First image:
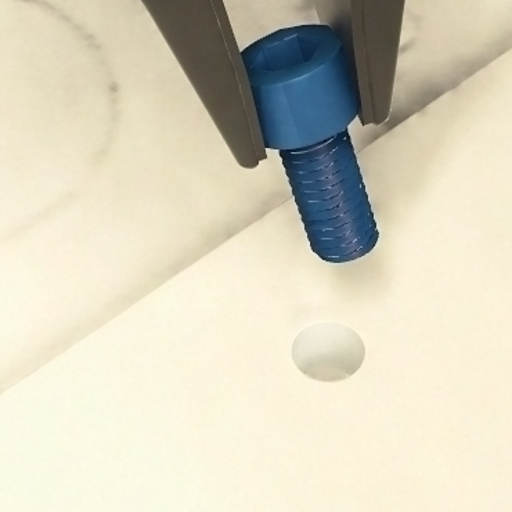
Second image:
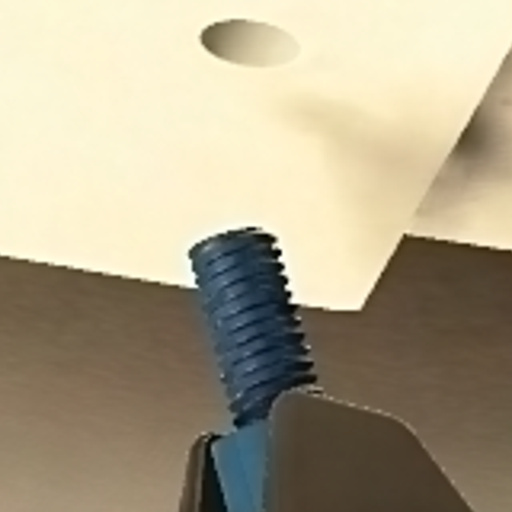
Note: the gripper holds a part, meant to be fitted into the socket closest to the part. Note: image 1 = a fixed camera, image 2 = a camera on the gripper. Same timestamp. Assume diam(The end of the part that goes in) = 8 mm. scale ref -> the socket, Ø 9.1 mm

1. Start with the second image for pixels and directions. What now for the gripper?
Tilt the part's back end 23° left, pivoting on its leading end. Shift the part 1 mm left and 3 mm toward the camera. Then slide it straight in.
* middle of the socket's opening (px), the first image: (328, 350)
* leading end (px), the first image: (345, 242)
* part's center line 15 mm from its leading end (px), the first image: (311, 134)
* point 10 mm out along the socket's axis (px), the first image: (329, 304)
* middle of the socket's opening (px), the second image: (250, 45)
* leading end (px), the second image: (231, 243)
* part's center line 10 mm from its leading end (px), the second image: (261, 349)
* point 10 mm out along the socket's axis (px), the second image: (234, 144)
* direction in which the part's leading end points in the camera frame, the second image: [-0.26, -0.87, 0.42]
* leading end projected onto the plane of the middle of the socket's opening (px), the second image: (258, 64)
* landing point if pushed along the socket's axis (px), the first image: (341, 330)
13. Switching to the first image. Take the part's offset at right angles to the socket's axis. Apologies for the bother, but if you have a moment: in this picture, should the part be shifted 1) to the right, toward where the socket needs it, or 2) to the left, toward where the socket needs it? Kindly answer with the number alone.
2
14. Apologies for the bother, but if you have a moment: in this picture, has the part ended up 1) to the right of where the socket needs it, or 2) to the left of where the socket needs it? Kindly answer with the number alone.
1
